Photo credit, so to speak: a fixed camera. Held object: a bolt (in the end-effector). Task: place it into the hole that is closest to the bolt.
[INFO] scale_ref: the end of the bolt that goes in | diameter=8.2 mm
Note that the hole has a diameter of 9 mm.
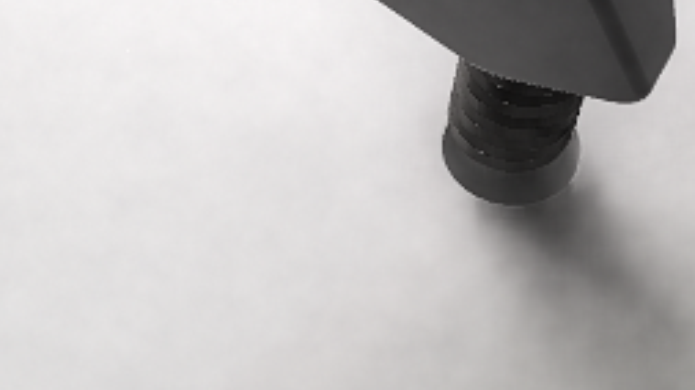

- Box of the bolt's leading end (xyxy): [447, 67, 572, 175]
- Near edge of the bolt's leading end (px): (505, 175)
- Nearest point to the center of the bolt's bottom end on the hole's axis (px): (514, 120)
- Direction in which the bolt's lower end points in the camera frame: [-0.12, 0.58, 0.81]
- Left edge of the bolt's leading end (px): (446, 112)
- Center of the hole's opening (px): (511, 146)
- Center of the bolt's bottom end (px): (510, 120)
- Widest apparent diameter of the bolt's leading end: 127 px
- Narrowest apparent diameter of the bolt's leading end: 106 px
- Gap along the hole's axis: 0.3 cm
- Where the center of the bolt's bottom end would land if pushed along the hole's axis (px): (508, 146)
